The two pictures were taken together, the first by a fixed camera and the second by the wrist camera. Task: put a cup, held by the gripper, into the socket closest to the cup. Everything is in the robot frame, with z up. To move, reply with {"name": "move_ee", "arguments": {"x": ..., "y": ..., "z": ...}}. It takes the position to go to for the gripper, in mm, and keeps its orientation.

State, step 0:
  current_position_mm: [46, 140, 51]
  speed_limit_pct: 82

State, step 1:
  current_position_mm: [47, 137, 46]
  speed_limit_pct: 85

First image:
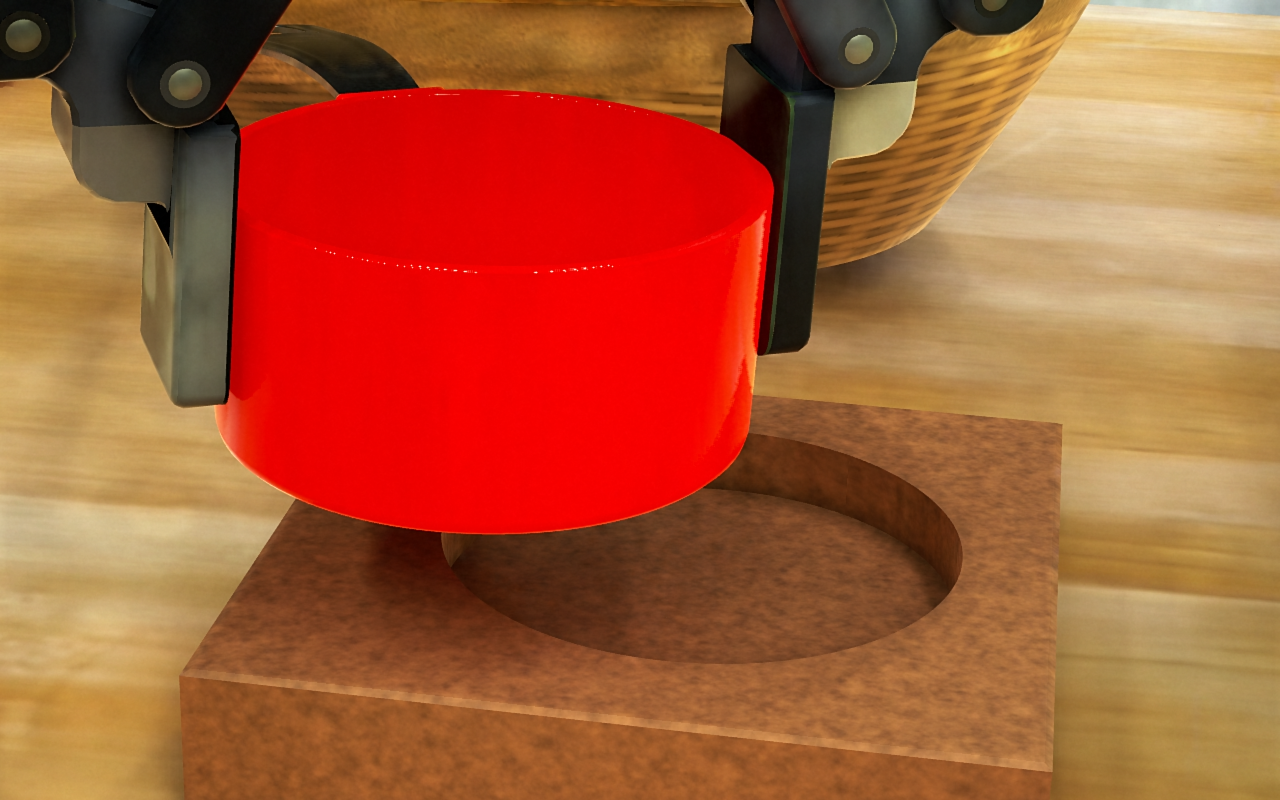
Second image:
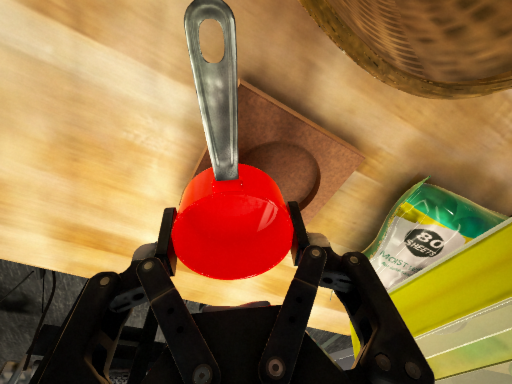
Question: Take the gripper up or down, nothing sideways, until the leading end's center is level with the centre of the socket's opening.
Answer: {"name": "move_ee", "arguments": {"x": 47, "y": 137, "z": 23}}

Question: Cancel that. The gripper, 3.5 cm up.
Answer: {"name": "move_ee", "arguments": {"x": 47, "y": 137, "z": 81}}
